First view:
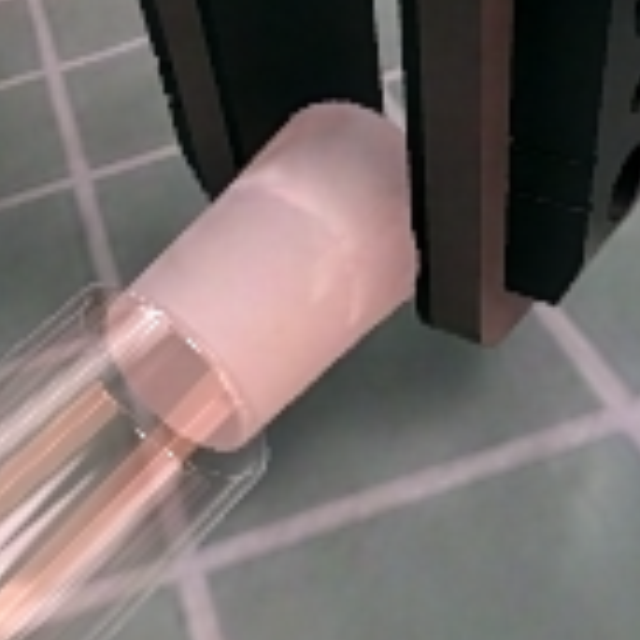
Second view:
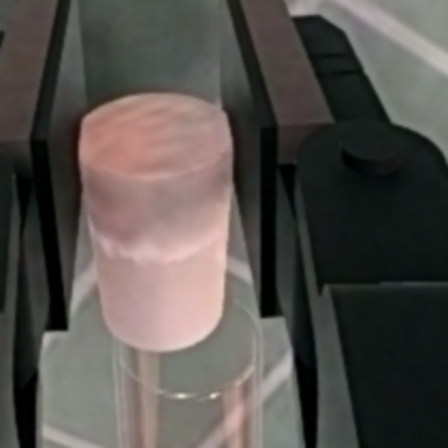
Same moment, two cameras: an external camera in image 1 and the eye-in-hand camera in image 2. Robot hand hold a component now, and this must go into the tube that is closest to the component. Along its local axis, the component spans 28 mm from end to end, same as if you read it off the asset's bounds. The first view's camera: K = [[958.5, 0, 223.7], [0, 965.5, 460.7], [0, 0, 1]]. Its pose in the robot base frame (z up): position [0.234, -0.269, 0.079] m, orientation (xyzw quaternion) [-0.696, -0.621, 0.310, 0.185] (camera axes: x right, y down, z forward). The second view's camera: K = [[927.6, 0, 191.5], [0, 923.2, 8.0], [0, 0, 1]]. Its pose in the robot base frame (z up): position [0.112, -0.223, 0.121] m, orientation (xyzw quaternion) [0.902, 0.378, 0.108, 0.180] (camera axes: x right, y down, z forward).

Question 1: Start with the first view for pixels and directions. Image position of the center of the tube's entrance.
(170, 387)
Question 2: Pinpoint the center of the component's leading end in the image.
(170, 382)
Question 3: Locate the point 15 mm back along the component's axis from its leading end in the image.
(280, 277)
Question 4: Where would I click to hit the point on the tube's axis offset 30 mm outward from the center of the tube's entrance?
(388, 178)
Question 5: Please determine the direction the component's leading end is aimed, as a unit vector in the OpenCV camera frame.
[-0.64, 0.66, -0.40]
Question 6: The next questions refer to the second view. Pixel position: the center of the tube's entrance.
(187, 338)
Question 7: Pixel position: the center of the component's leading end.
(162, 310)
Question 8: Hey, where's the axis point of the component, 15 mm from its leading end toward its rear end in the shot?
(158, 218)
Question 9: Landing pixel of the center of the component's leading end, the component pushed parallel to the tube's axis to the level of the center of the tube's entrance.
(163, 323)
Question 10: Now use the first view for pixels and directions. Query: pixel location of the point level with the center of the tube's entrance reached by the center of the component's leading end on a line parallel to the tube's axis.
(152, 400)
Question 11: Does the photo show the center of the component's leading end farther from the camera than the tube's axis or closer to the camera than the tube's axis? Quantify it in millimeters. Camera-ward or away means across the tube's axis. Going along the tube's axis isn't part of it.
4.4 mm farther
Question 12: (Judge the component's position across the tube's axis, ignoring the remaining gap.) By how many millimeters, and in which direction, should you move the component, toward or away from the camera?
4.4 mm toward the camera
